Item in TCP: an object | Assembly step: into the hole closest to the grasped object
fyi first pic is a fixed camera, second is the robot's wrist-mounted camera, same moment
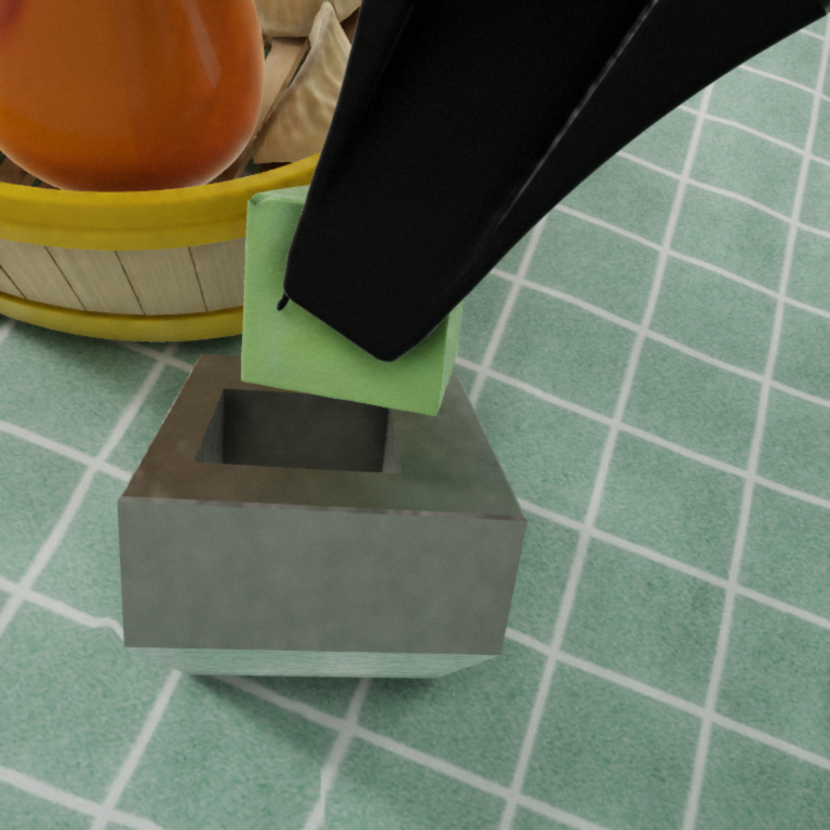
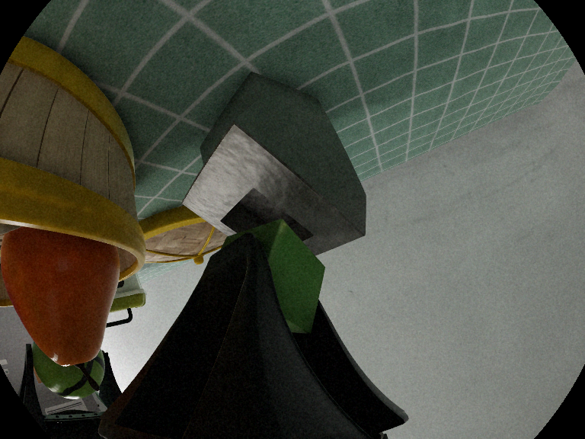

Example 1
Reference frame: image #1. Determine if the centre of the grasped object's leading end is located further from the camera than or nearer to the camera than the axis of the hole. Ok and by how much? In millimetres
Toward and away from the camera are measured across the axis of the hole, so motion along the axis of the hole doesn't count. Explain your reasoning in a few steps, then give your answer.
Image #1: leading end at (359, 372), hole at (304, 426)
Image #2: leading end at (275, 251), hole at (263, 227)
Let g be the gap along the axis, d the offset away from image #1's camera, and s the offset to the right in image #1
s ≈ 9.9 mm
In image #1 it looks 10.8 mm out along the axis: 0.92 g + 0.4 d - 0.01 s = 10.8
In image #2 it looks 9.1 mm across the axis (right is positive): -0.92 d + 0.39 s = 9.1
Solving: g = 14.3 mm, d = -5.7 mm
Answer: Nearer, 5.7 mm
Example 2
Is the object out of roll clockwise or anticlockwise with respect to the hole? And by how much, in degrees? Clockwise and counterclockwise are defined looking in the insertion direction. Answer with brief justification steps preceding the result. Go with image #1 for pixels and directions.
Across its leading end, its midline runs from (272, 358) to (448, 386)
Matched to the hole, that would run from (267, 365) to (447, 379)
So it's rolled about 14° clockwise
Answer: Clockwise, 14 deg
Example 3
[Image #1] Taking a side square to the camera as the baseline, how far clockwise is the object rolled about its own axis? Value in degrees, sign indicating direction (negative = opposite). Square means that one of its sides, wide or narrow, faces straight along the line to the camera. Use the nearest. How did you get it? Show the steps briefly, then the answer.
Across its leading end, its midline runs from (272, 358) to (448, 386)
Square to the camera, that would run from (268, 363) to (448, 381)
So it's rolled about 11° clockwise
Answer: 11
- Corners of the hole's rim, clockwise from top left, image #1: (223, 387), (389, 399), (403, 474), (193, 462)
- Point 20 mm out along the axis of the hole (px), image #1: (310, 332)
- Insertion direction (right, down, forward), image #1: [-0.11, 0.92, 0.37]
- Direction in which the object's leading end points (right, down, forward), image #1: [-0.12, 0.93, 0.35]
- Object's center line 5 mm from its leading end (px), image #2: (272, 260)
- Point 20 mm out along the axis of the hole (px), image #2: (250, 260)
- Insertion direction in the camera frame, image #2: [0.24, -0.73, 0.64]
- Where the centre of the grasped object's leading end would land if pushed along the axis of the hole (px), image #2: (283, 227)
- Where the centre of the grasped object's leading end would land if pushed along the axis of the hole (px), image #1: (353, 441)
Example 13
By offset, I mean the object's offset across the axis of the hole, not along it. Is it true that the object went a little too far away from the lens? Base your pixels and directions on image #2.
No
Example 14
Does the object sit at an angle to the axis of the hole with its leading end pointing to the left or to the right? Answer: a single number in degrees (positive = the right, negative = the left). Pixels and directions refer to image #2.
1
